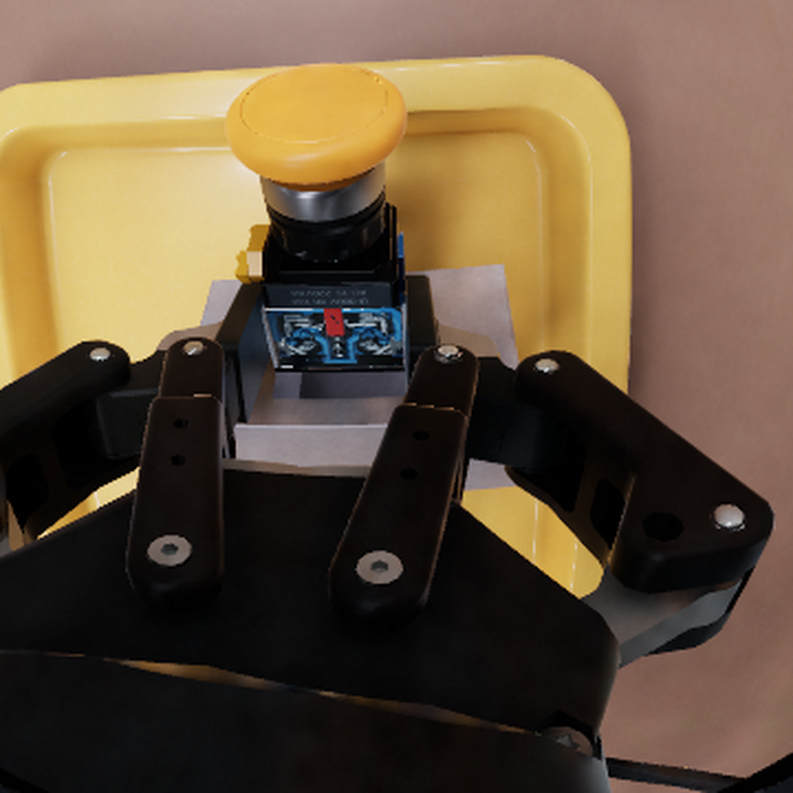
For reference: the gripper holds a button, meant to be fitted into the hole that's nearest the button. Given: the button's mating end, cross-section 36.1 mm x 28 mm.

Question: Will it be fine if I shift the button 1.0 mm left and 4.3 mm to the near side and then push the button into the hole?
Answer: No. Swing the button's back end 4° left, pivoting on its leading end. Then make that move, and slide it straight in.
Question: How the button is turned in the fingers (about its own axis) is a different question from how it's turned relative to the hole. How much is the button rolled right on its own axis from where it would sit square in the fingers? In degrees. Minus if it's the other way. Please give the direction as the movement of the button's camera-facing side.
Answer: +1
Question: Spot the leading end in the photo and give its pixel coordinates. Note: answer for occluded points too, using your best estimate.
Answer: [343, 333]
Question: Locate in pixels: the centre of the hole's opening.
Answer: [345, 353]
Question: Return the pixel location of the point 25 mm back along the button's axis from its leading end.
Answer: [335, 273]
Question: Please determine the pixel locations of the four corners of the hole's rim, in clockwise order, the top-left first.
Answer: [285, 314], [412, 308], [414, 395], [272, 399]
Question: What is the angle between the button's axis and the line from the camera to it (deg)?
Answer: 39°
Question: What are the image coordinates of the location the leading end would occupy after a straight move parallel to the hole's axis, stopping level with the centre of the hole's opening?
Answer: [345, 341]
